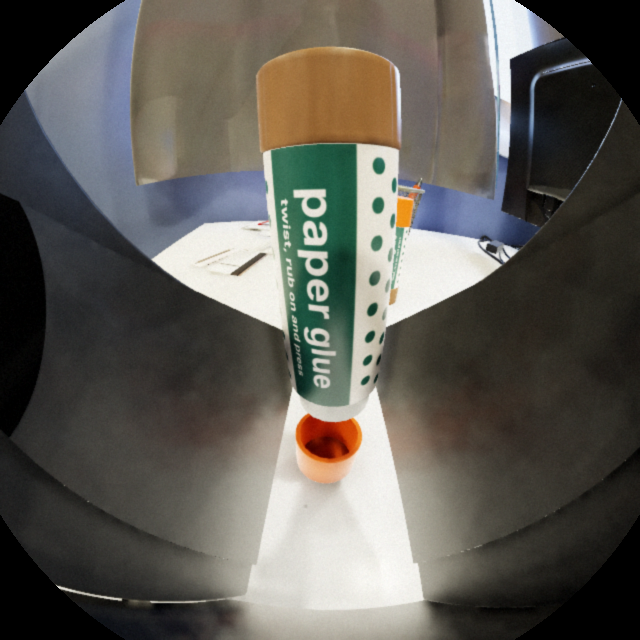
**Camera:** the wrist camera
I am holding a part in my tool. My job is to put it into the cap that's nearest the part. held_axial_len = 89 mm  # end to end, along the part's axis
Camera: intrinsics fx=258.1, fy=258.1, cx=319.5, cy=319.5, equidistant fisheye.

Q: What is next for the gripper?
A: Swing the part's tail end 5° to the right, pivoting on its lower end. Move the part 0.2 cm further from the camera. Then slide it straight in.

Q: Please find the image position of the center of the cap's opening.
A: (329, 433)

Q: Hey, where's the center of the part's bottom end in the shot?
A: (334, 393)

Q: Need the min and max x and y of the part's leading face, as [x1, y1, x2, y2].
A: [299, 369, 368, 421]

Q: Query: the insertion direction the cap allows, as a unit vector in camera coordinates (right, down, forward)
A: [-0.05, 0.84, 0.55]

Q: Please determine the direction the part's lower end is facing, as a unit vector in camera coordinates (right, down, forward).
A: [0.04, 0.83, 0.55]

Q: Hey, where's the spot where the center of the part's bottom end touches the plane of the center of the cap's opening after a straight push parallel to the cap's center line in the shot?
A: (328, 437)

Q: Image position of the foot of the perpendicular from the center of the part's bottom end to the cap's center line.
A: (335, 388)
